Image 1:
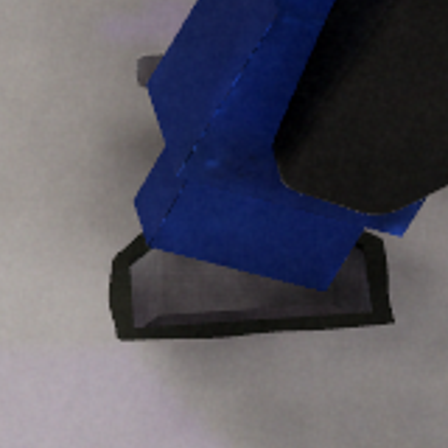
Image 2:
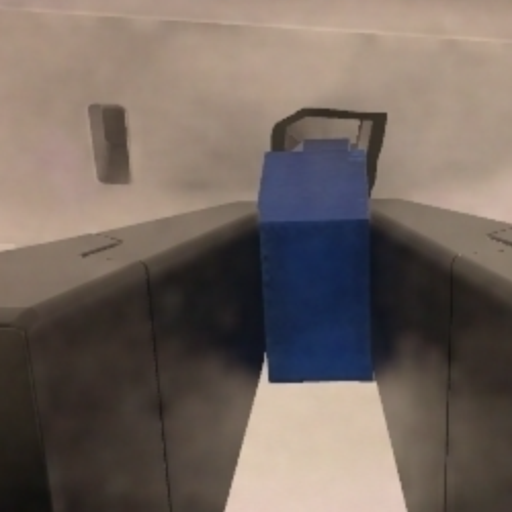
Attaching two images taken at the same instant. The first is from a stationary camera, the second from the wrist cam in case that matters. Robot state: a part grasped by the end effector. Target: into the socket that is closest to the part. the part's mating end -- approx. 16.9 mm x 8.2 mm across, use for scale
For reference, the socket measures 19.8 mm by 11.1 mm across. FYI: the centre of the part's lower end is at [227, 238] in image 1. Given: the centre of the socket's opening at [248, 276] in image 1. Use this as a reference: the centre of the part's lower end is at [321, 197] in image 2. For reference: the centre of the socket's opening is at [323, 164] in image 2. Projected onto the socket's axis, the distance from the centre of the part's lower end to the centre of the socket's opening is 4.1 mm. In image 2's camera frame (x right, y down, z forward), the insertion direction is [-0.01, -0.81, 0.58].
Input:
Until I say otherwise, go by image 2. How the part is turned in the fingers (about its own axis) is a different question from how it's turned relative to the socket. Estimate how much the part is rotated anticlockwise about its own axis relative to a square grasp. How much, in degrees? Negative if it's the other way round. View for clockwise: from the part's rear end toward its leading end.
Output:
1
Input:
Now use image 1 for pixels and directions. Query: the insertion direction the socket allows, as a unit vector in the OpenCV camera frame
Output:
[-0.02, 0.75, 0.66]
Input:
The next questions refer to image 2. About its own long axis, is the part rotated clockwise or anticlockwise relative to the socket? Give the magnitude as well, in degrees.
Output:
8 degrees anticlockwise
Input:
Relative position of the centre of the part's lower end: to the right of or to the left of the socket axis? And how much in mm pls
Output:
0.3 mm left
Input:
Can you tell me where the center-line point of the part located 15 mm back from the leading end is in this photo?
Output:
[318, 253]
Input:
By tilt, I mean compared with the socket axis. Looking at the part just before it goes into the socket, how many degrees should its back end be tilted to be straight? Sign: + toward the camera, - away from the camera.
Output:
-28°
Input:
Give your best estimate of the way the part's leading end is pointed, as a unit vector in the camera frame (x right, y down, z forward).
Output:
[0.00, -0.44, 0.90]
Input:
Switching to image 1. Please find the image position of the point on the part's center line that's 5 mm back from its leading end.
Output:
[254, 194]
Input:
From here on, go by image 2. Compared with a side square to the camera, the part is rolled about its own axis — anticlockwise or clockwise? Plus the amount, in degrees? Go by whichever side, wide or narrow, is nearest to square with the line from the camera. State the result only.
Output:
5 degrees anticlockwise
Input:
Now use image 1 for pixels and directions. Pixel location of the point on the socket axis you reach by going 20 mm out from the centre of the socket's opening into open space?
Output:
[244, 89]
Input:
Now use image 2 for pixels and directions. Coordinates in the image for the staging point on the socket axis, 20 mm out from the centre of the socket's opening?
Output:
[323, 295]
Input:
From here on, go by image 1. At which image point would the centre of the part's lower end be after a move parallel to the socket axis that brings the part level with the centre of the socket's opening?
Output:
[228, 276]
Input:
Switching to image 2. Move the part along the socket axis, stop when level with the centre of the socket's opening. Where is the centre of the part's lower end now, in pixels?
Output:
[321, 171]
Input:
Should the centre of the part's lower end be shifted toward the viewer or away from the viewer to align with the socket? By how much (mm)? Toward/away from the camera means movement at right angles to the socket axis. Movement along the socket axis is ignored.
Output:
1.7 mm toward
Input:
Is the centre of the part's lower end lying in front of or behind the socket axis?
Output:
Behind
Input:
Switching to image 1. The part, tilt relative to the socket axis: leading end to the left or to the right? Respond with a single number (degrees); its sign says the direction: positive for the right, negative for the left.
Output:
-28
